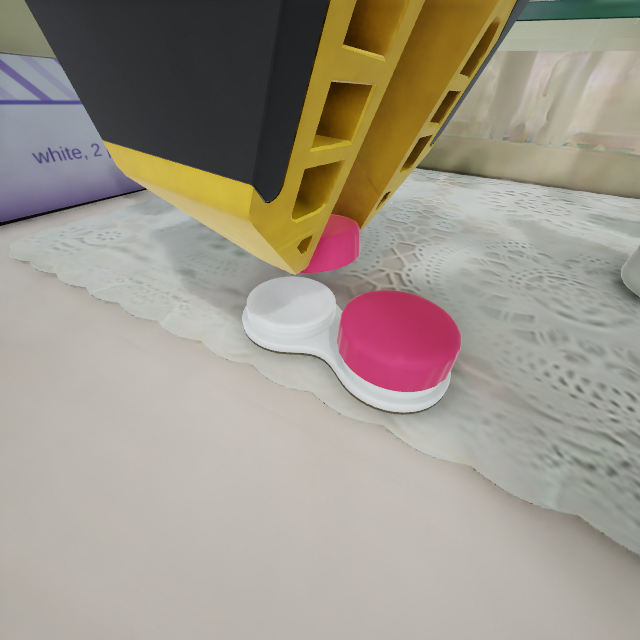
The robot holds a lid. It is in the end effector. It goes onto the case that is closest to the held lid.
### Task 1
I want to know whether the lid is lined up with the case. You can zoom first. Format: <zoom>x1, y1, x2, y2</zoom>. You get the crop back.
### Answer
<zoom>190, 170, 410, 390</zoom>
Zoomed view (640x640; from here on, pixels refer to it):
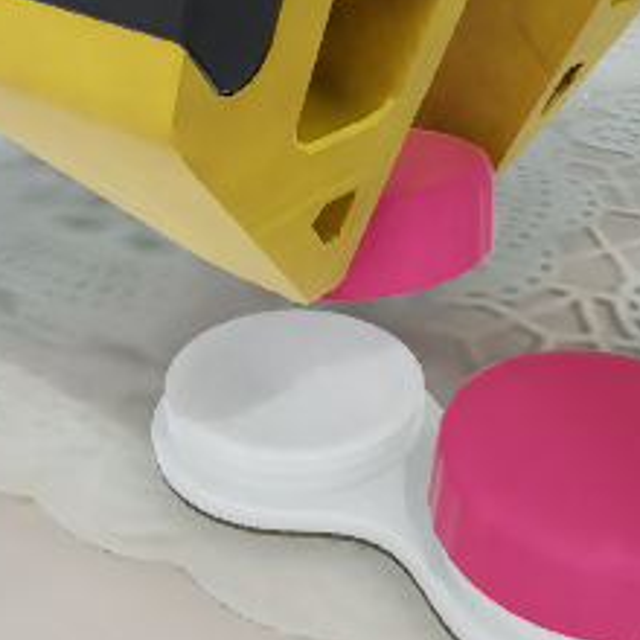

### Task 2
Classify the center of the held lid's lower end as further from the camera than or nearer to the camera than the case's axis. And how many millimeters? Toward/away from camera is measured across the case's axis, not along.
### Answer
12.4 mm further

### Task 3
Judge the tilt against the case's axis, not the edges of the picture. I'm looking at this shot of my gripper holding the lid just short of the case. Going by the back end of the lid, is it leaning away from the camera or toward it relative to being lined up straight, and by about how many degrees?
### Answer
Away from the camera, 4°

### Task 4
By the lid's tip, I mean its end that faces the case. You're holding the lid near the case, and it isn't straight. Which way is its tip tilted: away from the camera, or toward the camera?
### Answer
toward
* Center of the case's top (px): [295, 373]
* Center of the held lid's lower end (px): [361, 241]
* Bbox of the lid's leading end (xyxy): [228, 196, 495, 300]
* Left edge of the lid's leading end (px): [228, 252]
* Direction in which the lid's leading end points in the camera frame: [0.07, 0.81, 0.58]
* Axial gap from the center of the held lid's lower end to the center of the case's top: 8.6 mm
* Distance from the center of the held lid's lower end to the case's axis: 14.1 mm
